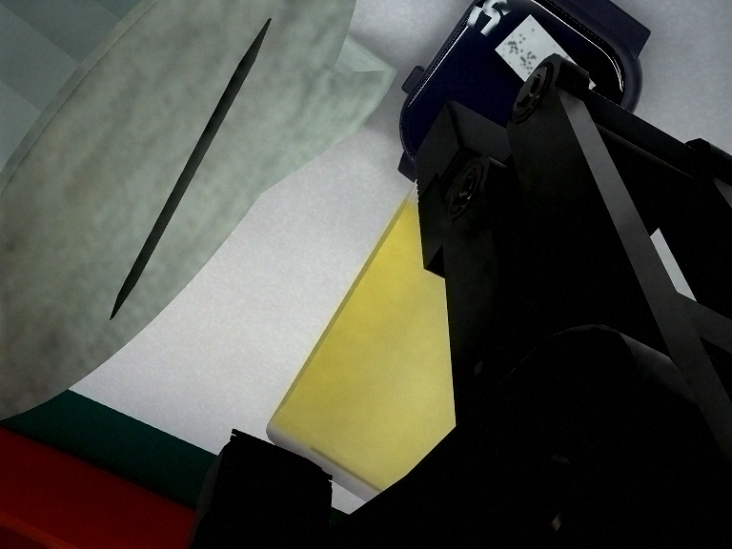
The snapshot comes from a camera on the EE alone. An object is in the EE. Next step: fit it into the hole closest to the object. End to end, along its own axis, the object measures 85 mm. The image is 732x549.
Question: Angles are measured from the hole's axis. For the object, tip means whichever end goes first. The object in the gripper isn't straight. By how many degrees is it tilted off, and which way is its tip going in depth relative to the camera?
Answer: 3°, tip toward the camera
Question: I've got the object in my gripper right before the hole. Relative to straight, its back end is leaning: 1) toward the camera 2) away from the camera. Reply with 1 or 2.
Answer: 2
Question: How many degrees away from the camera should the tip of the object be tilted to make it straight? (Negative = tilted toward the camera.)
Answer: 3°
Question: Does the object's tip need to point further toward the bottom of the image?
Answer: No
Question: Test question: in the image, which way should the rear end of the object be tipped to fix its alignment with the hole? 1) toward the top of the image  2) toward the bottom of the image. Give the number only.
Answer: 2
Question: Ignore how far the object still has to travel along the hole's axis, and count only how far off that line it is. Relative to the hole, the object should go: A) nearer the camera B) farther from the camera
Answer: A
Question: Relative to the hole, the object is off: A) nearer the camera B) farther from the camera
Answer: B
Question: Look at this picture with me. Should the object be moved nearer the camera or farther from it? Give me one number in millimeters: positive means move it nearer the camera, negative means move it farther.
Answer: +1.5 mm
